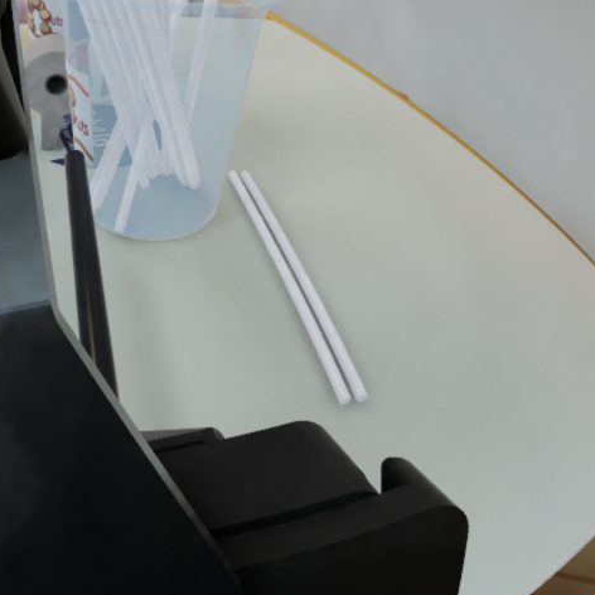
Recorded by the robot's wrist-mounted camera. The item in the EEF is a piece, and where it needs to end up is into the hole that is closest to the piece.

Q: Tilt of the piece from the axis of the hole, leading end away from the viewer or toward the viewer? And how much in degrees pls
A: 0°

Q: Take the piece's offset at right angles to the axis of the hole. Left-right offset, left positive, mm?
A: -5.9 mm

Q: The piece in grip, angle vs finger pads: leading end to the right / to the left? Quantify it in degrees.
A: 0°

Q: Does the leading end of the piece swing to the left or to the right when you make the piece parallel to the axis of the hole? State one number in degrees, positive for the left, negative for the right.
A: 1
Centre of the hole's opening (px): (56, 84)
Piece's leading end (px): (74, 158)
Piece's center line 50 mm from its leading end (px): (80, 210)
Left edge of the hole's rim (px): (46, 86)
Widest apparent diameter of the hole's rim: 19 px
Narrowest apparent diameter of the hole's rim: 17 px
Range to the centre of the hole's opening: 39.0 cm

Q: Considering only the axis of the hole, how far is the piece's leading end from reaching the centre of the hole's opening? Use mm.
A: Unclear from this far: about 85 to 125 mm. A closer look would settle it.
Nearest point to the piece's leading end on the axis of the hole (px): (64, 159)
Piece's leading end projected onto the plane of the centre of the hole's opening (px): (64, 84)
